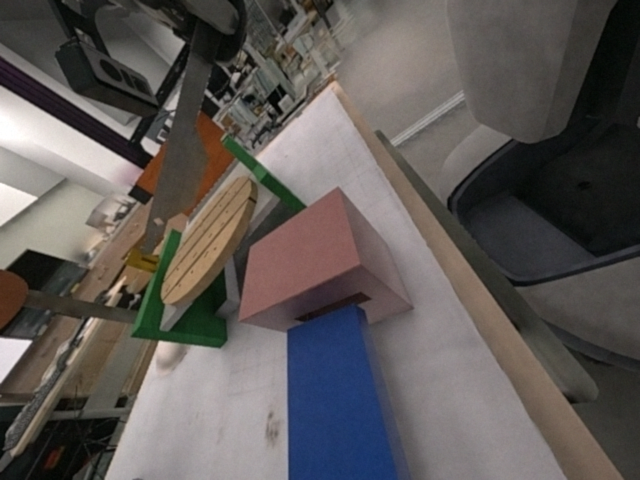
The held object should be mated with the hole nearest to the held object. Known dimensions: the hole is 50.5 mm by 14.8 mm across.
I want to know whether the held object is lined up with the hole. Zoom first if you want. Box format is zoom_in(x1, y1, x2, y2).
zoom_in(220, 230, 450, 460)
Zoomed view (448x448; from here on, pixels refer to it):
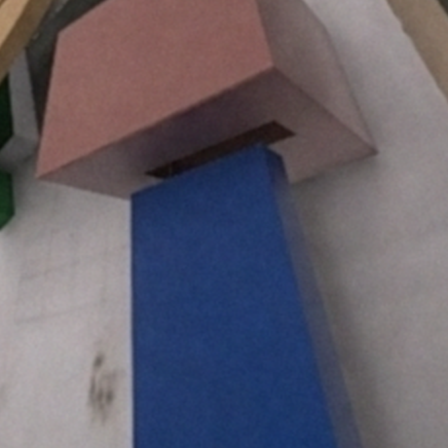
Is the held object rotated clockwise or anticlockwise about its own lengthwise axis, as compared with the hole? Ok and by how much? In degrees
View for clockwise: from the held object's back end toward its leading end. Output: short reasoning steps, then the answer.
Across its leading end, its midline runs from (143, 197) to (272, 149)
Matched to the hole, that would run from (145, 198) to (270, 147)
So it's rolled about 3° clockwise
=> clockwise, 3 degrees
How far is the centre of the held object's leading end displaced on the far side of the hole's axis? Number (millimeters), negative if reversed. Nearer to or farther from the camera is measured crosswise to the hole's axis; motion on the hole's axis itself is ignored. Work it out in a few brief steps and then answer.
Leading end at (203, 175), hole at (216, 155)
Gap along the axis ≈ 4.3 mm
Pushed straight in, it lands at (201, 161)
Its miss has a component of 4.3 px further from the camera
Scale that way ≈ 1.17 px/mm
Offset = 4.3 / 1.17 = 3.7 mm
=> 3.7
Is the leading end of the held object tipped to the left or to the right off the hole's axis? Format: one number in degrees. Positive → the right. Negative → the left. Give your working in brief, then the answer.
Leading end at (203, 175)
50 mm back along its center line: (232, 392)
If it were straight, that would be at (228, 393)
The difference has a component of 4.1 px to the right
At about 4.31 px/mm, that's 4.1 / 4.31 = 1.0 mm
Its back end leans asin(1.0 / 50) = 1° that way, so its leading end points to the left
=> -1
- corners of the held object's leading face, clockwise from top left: (129, 193), (261, 142), (282, 155), (156, 201)
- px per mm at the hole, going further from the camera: 1.2
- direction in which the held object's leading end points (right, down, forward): [-0.12, -0.74, 0.66]
